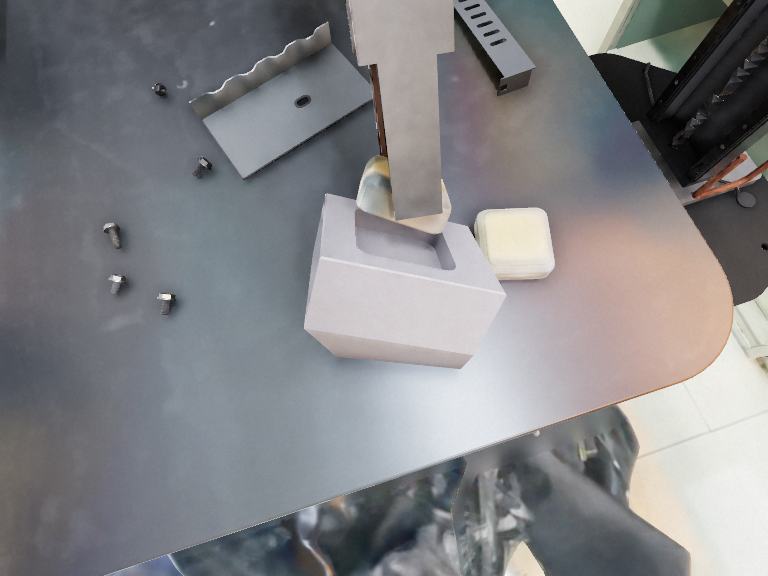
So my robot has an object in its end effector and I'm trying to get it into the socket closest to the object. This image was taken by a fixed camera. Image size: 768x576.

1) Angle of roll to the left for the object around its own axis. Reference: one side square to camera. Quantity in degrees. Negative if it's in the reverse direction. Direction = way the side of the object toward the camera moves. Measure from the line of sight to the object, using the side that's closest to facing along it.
-9
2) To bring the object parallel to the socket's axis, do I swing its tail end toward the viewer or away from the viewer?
toward
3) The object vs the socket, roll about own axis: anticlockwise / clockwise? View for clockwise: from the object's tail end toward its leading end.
clockwise
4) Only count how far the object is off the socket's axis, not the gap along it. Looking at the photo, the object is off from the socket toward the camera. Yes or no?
No
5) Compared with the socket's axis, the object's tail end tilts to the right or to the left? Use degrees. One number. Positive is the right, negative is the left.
3
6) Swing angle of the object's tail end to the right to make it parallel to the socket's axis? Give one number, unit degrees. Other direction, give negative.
-3
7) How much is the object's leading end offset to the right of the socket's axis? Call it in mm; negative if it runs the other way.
-5.1
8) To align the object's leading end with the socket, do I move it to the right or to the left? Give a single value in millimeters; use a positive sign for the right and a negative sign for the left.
5.1
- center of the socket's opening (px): (403, 237)
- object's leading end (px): (398, 207)
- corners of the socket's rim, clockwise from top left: (353, 206), (439, 226), (459, 273), (356, 251)
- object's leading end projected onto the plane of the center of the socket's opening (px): (396, 214)
